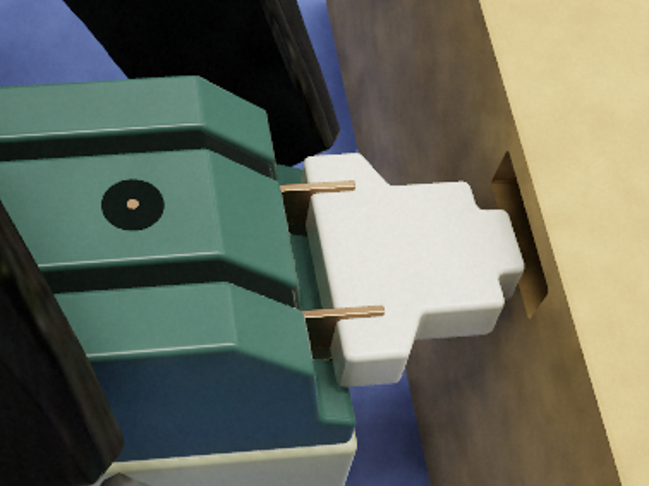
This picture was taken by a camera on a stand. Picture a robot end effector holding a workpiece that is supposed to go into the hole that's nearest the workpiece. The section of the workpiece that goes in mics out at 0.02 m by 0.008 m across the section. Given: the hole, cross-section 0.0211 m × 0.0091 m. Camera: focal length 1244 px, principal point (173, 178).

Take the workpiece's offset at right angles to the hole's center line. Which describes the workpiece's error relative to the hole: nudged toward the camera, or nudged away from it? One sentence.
It's nudged away from the camera.

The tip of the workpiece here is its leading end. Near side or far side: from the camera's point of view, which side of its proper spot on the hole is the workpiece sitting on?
Far side

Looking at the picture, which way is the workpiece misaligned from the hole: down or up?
Down

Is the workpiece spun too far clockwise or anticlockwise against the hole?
anticlockwise
